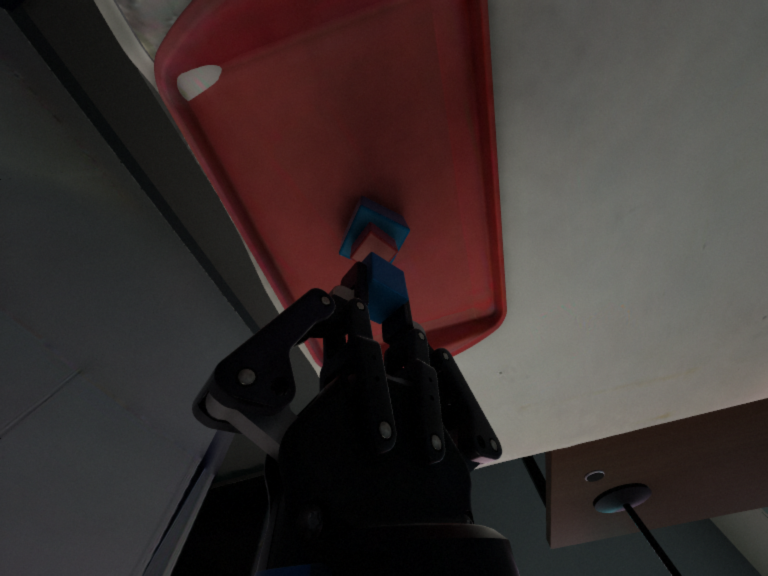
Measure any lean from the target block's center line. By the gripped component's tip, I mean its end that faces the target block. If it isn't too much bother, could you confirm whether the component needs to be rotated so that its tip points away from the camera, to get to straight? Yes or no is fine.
Yes
